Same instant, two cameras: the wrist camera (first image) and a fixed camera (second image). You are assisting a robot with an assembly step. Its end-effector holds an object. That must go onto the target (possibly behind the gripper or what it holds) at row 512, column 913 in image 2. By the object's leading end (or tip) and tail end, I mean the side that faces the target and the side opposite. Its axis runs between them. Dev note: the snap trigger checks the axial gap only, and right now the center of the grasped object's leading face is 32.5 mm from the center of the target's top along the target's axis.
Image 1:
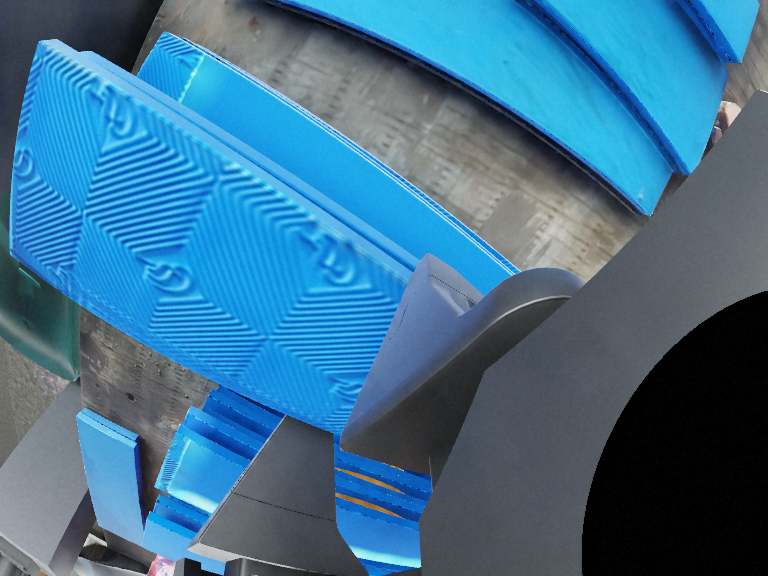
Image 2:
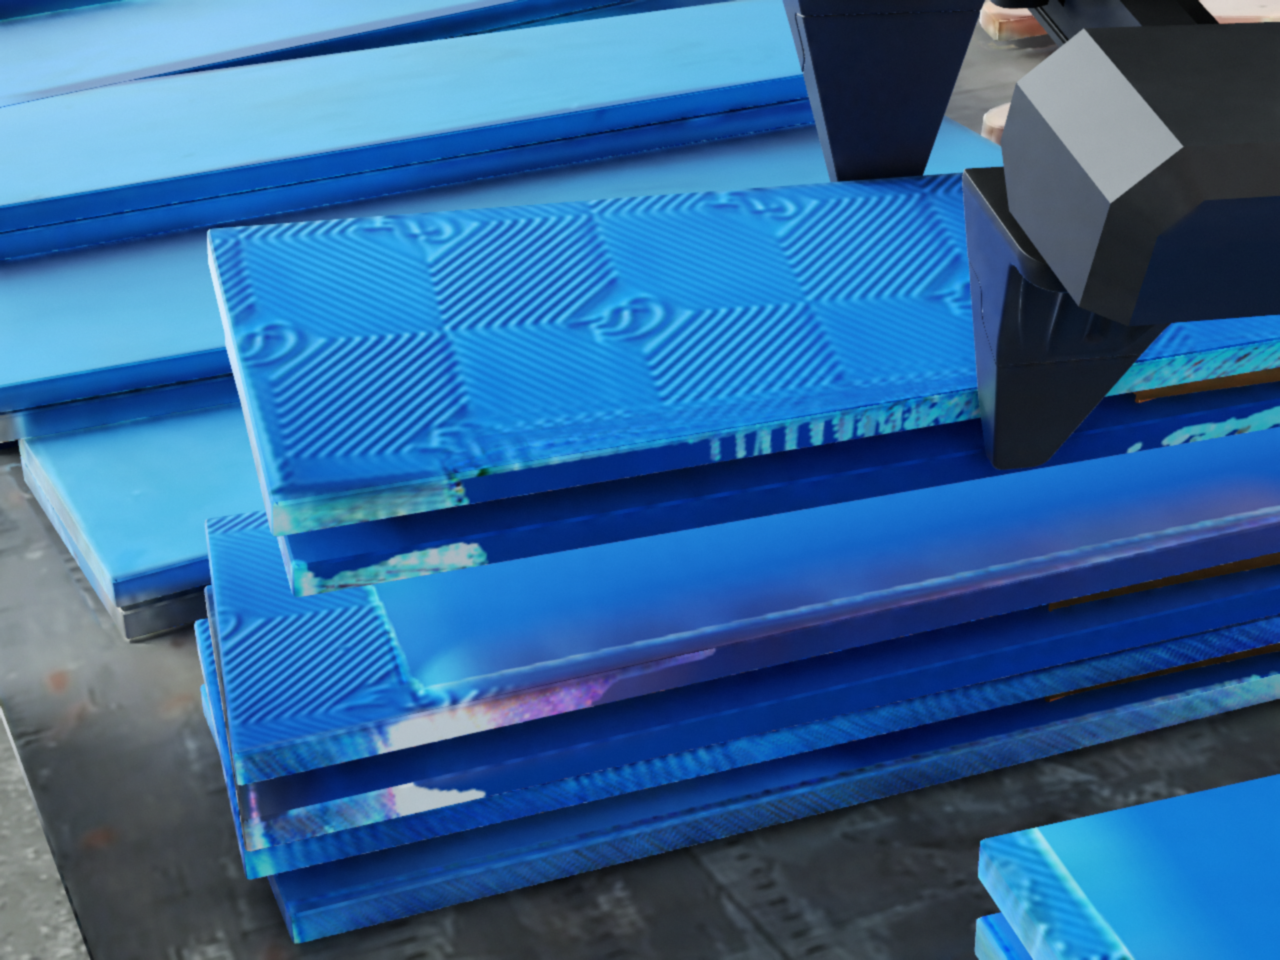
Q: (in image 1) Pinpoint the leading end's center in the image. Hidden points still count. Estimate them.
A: x=383, y=345
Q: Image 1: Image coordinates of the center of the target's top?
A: x=368, y=281
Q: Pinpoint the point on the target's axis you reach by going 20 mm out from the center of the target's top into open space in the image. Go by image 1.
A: x=368, y=302
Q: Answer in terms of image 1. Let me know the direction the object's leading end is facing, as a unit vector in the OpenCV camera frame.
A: [0.02, -0.56, 0.83]
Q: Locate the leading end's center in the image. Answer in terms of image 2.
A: x=986, y=378
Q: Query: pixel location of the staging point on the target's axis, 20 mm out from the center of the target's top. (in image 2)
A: x=917, y=427
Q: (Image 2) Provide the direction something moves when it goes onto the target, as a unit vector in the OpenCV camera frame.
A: [0.02, 0.86, 0.52]
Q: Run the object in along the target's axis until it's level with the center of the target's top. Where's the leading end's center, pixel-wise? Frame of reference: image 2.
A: x=977, y=518
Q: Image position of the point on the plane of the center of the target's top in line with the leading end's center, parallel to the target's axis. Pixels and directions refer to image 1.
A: x=381, y=305
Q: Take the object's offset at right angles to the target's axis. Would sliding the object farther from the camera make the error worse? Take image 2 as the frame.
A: No
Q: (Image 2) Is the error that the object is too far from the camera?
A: No
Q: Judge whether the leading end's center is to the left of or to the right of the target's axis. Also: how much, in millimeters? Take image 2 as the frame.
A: 13.2 mm right
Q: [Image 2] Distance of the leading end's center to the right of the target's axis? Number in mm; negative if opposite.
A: 13.2
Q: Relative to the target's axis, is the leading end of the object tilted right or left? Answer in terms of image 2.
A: Left
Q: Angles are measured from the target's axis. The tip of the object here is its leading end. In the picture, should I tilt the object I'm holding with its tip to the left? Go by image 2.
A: No
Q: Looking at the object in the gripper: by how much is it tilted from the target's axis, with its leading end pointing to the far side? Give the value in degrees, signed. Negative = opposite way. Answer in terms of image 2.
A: 7
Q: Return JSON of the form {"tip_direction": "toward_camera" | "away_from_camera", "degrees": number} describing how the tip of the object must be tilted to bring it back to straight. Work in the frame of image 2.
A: {"tip_direction": "toward_camera", "degrees": 7}
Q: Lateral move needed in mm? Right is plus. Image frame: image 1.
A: -5.6 mm
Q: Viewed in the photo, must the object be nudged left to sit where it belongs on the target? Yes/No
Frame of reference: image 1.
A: Yes
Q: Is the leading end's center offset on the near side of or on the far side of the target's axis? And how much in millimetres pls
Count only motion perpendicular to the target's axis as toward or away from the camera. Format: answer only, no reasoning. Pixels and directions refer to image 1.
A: 12.0 mm to the far side
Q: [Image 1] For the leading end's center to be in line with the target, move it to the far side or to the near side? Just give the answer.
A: Near side
